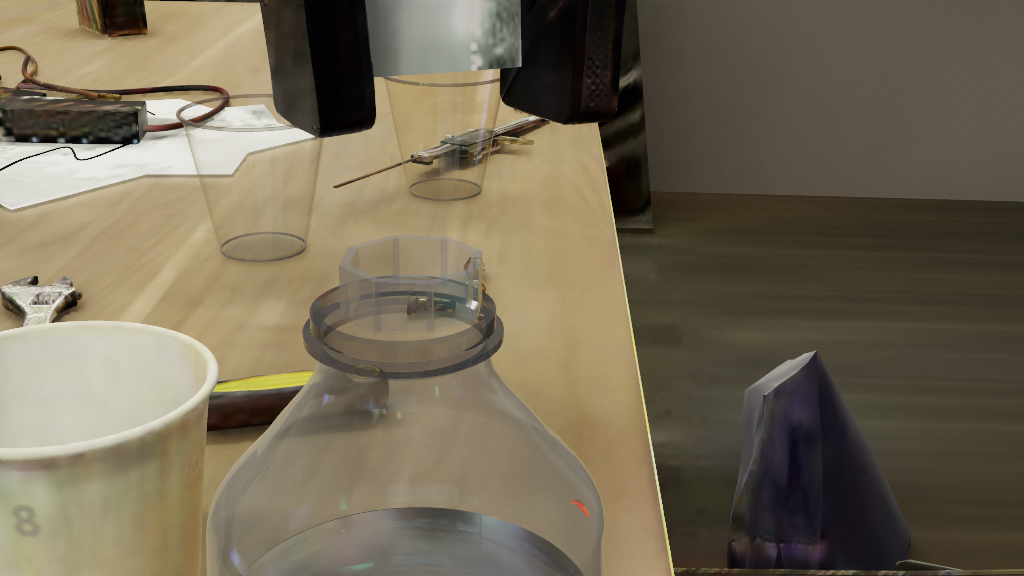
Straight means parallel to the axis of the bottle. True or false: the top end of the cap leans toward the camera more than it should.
False

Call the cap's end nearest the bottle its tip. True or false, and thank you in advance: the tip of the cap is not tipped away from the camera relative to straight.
True

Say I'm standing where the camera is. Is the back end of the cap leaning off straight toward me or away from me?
Away

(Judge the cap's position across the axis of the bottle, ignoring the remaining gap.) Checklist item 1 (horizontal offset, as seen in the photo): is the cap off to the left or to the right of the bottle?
Right

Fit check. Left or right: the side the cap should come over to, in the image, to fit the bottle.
Left

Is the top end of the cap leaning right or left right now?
Left

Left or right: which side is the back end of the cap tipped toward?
Left

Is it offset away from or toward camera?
Toward

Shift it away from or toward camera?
Away

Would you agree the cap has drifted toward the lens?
Yes
